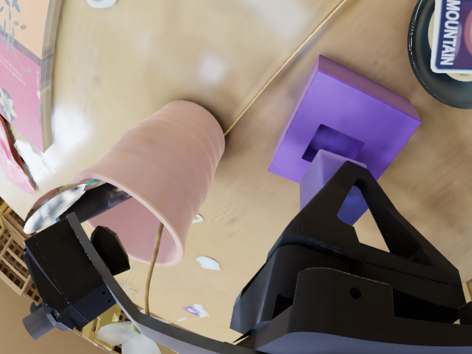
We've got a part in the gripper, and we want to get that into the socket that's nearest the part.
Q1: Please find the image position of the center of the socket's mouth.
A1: (332, 150)

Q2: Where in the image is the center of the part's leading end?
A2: (332, 173)

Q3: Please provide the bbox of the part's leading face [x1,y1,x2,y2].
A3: [298, 147, 366, 194]

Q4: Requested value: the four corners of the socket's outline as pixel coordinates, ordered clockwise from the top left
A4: (320, 123), (365, 143), (343, 175), (301, 158)

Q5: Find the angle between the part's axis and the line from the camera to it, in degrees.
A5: 45

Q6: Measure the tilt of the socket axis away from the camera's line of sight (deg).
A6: 35

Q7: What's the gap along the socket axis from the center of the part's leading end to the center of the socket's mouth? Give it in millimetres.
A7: 22 mm

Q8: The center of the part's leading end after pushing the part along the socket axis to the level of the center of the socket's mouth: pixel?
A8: (332, 151)

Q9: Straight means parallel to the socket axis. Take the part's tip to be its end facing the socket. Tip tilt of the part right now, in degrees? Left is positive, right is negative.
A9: +5°

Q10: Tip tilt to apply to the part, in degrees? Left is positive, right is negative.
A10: -5°

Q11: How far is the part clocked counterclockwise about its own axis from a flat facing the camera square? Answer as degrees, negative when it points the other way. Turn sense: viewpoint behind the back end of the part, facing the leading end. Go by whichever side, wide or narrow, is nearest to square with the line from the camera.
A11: -34

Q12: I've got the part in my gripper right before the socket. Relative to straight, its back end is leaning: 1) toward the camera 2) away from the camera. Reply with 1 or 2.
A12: 2

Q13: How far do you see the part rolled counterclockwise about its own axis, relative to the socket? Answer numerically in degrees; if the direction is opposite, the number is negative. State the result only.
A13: 0

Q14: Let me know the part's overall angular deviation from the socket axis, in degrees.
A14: 7
